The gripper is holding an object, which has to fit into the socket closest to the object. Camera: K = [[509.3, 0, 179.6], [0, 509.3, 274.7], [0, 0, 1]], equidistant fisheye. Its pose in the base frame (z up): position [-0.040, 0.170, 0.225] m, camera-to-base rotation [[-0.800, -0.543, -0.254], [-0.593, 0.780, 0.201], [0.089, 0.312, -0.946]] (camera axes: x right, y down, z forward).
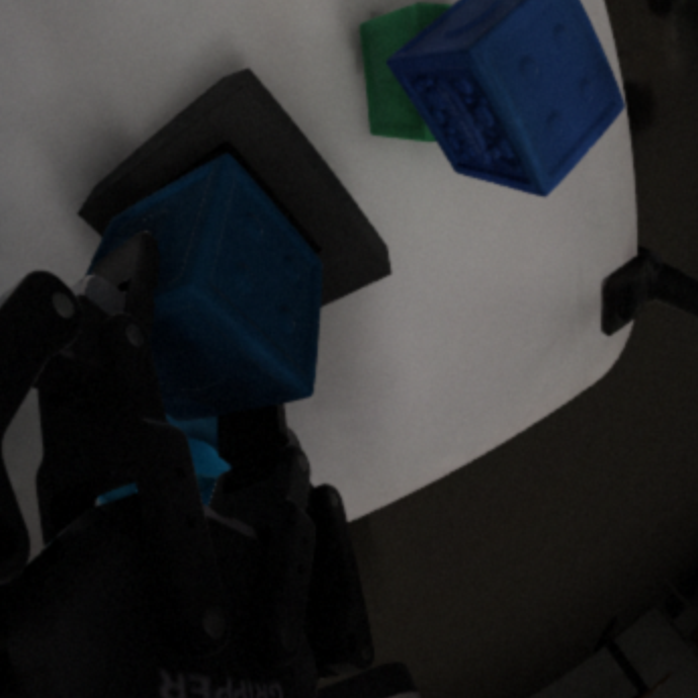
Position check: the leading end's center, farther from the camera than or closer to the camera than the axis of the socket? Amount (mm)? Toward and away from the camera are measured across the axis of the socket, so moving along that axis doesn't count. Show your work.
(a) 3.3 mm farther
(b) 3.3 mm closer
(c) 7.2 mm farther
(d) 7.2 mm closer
Leading end at (216, 238), socket at (218, 233)
Gap along the axis ≈ 12.5 mm
Pushed straight in, it lands at (221, 218)
Its miss has a component of 15.7 px closer to the camera
Scale that way ≈ 2.17 px/mm
Offset = 15.7 / 2.17 = 7.2 mm
Answer: d

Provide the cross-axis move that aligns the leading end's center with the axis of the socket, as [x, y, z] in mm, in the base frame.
[-3.6, 5.5, -3.0]

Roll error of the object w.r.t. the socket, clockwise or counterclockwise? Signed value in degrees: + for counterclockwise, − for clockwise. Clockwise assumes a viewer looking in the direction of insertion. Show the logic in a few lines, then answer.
Across its leading end, its midline runs from (163, 185) to (261, 284)
Matched to the socket, that would run from (160, 187) to (264, 283)
So it's rolled about 3° clockwise
Answer: -3

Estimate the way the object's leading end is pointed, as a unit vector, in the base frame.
[0.06, -0.58, -0.81]

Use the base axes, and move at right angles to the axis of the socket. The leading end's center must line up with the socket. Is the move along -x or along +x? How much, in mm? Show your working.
Move right ≈ 0.4 mm, along [-0.90, -0.39, 0.21]
Move farther from the camera ≈ 7.2 mm, along [-0.44, 0.79, -0.43]
x: 0.4 × -0.9 + 7.2 × -0.44 = -3.5 mm
Answer: -x, 3.5 mm

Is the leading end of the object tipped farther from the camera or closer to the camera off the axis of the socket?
closer

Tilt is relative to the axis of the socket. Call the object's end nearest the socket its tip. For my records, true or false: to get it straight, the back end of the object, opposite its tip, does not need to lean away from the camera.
True

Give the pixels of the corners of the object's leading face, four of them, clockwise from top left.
(110, 217), (228, 147), (324, 261), (207, 304)

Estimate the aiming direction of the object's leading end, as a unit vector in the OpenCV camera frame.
[0.22, -0.74, 0.63]

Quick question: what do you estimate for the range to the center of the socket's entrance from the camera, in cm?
19.1 cm

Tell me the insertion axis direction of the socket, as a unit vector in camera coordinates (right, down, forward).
[0.21, -0.65, 0.73]

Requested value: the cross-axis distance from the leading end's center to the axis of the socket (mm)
7.2 mm
